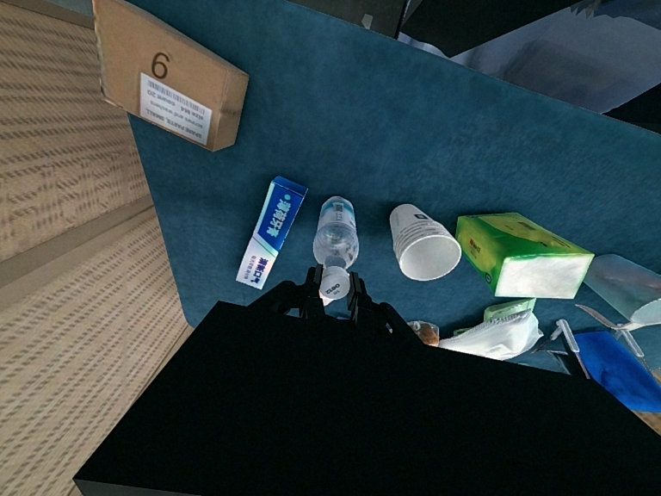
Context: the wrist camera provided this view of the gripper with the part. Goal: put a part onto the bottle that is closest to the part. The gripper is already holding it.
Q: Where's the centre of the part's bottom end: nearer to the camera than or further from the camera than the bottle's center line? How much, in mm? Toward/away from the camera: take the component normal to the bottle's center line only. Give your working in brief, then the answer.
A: Leading end at [334, 278], bottle at [334, 272]
Gap along the axis ≈ 8.6 mm
Pushed straight on, it lands at [334, 272]
Its miss has a component of 0.1 px further from the camera
Scale that way ≈ 0.69 px/mm
Offset = 0.1 / 0.69 = 0.1 mm
Final answer: 0.1 mm further

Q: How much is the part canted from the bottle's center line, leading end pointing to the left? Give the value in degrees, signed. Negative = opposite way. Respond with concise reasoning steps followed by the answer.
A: Leading end at [334, 278]
10 mm back along its center line: [334, 283]
If it were straight, that would be at [334, 285]
The difference has a component of 0.2 px to the right
At about 1.0 px/mm, that's 0.2 / 1.0 = 0.2 mm
Its back end leans asin(0.2 / 10) = 1° that way, so its leading end points to the left
Final answer: 1

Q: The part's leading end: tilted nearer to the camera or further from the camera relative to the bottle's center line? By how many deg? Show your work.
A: If it were straight, the part would be seen about 44° from end-on
It's seen about 33° from end-on
Its back end leans 44 - 33 = 11° nearer to the camera, so its leading end points further from the camera
Final answer: 11° further

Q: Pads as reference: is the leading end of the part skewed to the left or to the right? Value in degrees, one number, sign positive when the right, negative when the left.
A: 0

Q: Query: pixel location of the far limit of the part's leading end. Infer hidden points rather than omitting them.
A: [334, 290]

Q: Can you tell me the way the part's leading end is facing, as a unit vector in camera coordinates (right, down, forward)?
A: [0.02, -0.41, 0.91]
